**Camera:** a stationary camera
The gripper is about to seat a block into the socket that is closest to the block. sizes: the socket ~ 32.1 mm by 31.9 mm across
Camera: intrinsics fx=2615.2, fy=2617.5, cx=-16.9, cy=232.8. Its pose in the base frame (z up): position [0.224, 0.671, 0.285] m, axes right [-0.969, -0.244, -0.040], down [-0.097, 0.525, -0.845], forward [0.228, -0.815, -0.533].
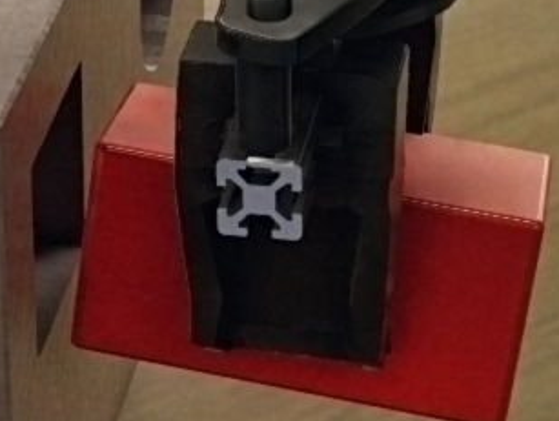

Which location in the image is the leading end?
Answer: (99, 210)

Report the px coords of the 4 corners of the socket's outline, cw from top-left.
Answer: (81, 58), (85, 244), (37, 362), (30, 167)

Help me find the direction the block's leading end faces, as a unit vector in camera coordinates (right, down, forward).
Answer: [-0.97, -0.18, 0.18]

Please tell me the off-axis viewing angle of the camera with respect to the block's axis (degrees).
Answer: 82

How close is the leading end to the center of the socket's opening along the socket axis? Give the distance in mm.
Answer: 6 mm

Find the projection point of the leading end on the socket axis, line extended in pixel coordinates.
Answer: (100, 212)

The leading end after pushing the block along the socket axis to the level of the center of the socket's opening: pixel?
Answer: (59, 206)

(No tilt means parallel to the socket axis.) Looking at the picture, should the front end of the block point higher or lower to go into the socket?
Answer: lower

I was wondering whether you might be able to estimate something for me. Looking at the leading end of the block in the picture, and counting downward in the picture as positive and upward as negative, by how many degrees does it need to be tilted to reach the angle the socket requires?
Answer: +5°

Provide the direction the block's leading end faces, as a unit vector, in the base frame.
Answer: [1.00, -0.01, 0.10]

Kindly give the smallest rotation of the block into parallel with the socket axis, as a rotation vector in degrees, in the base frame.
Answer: [0, 6, 1]

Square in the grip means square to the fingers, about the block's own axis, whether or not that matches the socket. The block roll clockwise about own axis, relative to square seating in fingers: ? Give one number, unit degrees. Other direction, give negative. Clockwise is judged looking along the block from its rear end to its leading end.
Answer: +12

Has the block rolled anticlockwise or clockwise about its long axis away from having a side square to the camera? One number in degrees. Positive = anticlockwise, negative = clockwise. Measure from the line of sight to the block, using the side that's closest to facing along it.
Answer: +21

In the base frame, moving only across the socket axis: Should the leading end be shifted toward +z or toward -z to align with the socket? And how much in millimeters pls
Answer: 0 mm

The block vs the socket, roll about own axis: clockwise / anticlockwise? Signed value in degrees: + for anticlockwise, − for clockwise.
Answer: -12

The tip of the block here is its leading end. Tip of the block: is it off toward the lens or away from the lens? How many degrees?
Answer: Toward the lens, 2°

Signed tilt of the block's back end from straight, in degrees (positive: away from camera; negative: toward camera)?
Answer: +2°

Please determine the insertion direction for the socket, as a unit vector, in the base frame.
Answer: [1.00, 0.00, 0.00]
